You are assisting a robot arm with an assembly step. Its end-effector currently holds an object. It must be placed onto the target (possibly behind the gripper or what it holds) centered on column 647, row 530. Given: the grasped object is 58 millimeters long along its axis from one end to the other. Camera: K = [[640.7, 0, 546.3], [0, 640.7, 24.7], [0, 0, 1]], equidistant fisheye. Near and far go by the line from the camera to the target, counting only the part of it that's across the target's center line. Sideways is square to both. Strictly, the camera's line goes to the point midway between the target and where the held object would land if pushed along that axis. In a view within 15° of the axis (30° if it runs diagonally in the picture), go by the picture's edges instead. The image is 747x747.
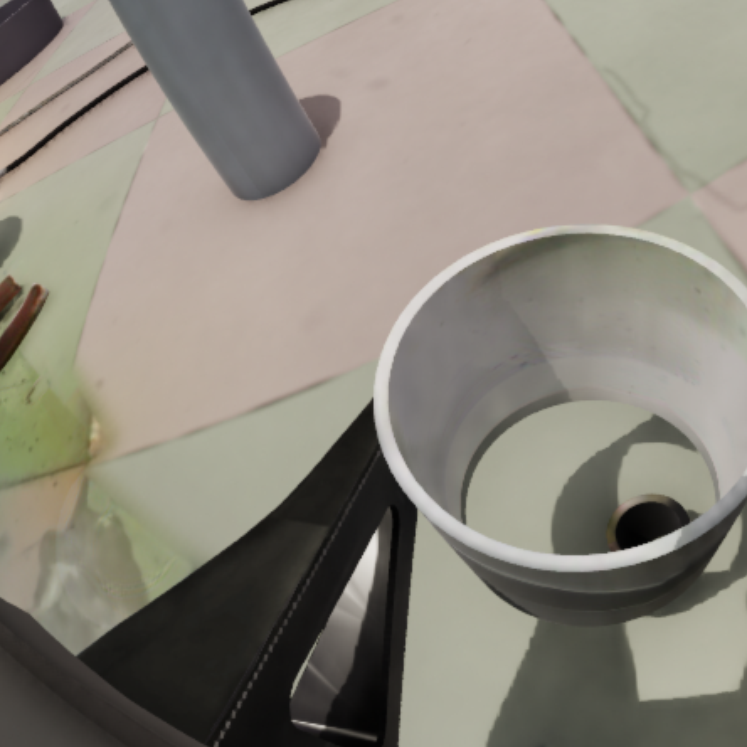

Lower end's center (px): [590, 503]
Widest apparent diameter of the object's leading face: 270 px
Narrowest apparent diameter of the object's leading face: 232 px
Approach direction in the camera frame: [0.28, 0.83, 0.48]
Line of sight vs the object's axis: 18 degrees
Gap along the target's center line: 1.31 cm
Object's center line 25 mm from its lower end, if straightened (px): [557, 465]
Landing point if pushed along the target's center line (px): [603, 518]
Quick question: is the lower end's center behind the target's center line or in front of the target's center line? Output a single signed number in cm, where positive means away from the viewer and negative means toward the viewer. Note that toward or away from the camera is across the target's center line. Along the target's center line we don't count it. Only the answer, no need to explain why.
+0.84
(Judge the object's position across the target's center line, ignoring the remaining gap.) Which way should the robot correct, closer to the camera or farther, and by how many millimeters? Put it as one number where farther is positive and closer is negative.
-8.4 mm
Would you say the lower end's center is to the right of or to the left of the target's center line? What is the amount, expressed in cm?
0.57 cm left
